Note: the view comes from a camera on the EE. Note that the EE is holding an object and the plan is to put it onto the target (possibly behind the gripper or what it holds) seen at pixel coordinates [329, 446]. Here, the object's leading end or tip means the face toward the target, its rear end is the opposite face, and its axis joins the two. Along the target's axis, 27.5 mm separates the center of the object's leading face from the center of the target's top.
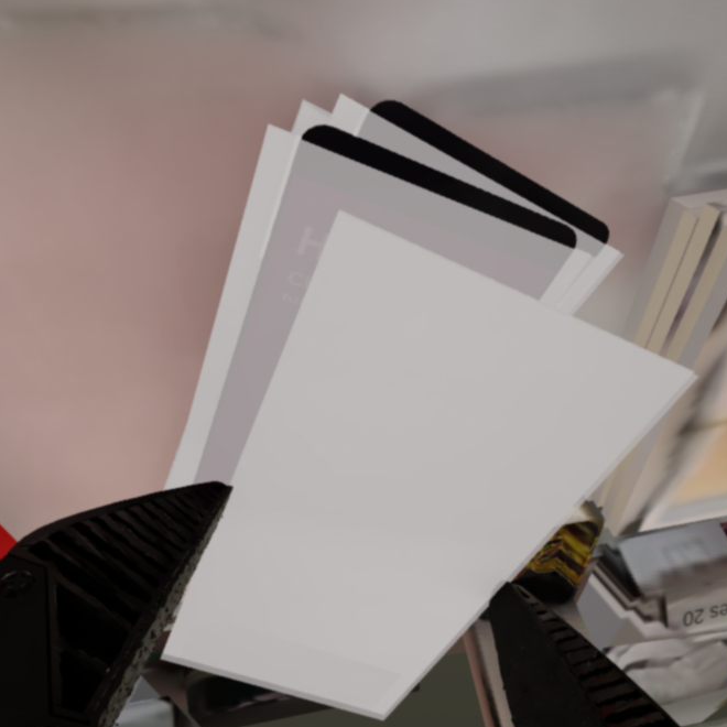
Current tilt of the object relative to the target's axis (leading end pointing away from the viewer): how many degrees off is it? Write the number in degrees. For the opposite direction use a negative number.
+9.5

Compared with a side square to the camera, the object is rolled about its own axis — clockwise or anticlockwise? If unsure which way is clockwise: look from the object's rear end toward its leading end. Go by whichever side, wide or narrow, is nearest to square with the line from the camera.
Clockwise

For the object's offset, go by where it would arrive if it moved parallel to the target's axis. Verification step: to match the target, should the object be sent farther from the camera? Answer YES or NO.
NO

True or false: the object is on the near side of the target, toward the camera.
False

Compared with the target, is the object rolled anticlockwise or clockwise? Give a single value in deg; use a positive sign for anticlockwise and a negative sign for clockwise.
-1.0

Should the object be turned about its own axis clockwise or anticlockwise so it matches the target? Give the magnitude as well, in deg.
1.0 deg anticlockwise

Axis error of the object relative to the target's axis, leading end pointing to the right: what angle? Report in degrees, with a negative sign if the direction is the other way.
+11.0

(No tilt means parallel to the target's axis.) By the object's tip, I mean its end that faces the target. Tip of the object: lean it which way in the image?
Left

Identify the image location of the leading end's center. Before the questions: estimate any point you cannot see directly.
(368, 543)

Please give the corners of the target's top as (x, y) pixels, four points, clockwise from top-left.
(266, 123), (597, 257), (357, 588), (143, 578)

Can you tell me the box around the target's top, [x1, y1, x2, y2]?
[143, 123, 597, 588]

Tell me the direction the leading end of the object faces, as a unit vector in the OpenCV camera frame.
[0.04, -0.45, 0.89]

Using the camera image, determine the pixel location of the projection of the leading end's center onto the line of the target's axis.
(334, 524)

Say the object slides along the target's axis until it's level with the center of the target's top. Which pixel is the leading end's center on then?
(358, 467)
